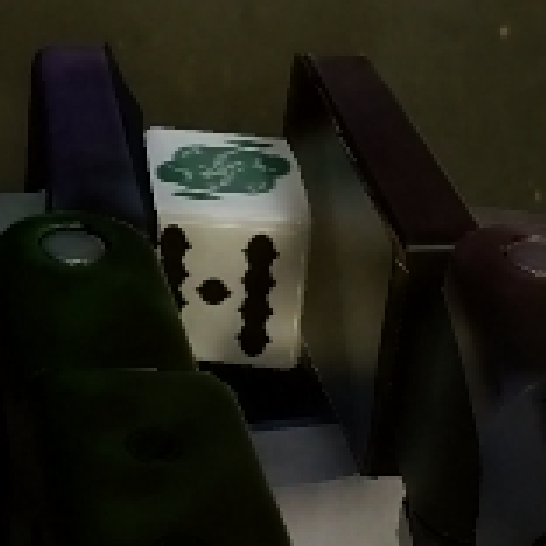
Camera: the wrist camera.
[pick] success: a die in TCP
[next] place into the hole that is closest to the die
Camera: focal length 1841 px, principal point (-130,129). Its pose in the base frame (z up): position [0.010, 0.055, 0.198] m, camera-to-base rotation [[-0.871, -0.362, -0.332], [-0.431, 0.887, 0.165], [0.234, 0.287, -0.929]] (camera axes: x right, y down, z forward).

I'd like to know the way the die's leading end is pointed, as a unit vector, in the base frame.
[-0.48, 0.86, -0.17]
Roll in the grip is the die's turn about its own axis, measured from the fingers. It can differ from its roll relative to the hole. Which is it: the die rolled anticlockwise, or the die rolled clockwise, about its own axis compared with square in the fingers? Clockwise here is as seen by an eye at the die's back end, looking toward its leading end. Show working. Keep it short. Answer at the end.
Across its leading end, its midline runs from (127,309) to (299,328)
Square in the fingers, that would run from (128,318) to (297,318)
So it's rolled about 11° clockwise
Answer: clockwise
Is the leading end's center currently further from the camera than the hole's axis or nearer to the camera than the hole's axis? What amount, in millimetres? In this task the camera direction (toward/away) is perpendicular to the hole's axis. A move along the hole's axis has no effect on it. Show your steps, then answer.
Leading end at (212,318), hole at (206,382)
Gap along the axis ≈ 4.6 mm
Pushed straight in, it lands at (209,363)
Its miss has a component of 20.0 px further from the camera
Scale that way ≈ 4.4 px/mm
Offset = 20.0 / 4.4 = 4.5 mm
Answer: 4.5 mm further
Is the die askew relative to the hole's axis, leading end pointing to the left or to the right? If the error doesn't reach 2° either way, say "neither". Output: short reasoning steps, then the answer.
Leading end at (212,318)
10 mm back along its center line: (221,226)
If it were straight, that would be at (219,218)
The difference has a component of 2.5 px to the right
At about 11.09 px/mm, that's 2.5 / 11.09 = 0.2 mm
Its back end leans asin(0.2 / 10) = 1° that way, so its leading end points to the left
Answer: neither
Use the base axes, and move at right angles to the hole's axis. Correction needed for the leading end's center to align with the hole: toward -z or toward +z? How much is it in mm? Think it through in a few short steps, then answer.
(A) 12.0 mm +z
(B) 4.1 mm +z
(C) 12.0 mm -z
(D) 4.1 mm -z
Move to the right ≈ -0.2 mm, along [-0.81, -0.40, 0.42]
Move further from the camera ≈ -4.6 mm, along [-0.38, -0.19, -0.91]
z: -0.2 × 0.42 + -4.6 × -0.91 = 4.1 mm
Answer: B
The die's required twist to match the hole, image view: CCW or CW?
CCW
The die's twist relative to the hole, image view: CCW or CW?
CW
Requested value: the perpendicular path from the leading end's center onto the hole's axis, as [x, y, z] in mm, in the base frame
[1.9, 0.9, 4.0]
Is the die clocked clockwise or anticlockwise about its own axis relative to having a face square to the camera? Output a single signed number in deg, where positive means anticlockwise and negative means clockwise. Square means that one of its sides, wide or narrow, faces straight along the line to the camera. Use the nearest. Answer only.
0
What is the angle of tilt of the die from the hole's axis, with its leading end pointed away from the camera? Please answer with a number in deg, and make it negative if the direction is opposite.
10
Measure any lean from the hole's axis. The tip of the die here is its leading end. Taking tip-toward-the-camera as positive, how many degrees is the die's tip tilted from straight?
-10 degrees
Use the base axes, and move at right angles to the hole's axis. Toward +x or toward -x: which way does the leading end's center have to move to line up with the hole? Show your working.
Move to the right ≈ -0.2 mm, along [-0.81, -0.40, 0.42]
Move further from the camera ≈ -4.6 mm, along [-0.38, -0.19, -0.91]
x: -0.2 × -0.81 + -4.6 × -0.38 = 1.9 mm
Answer: +x
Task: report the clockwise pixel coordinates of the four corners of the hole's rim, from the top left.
(87,353), (252,338), (334,414), (154,433)
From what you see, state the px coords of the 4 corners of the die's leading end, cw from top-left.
(135,265), (300,282), (298,377), (119,356)
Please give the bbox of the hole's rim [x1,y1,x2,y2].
[87, 338, 334, 433]
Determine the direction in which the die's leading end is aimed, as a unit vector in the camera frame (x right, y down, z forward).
[0.01, 0.89, 0.46]
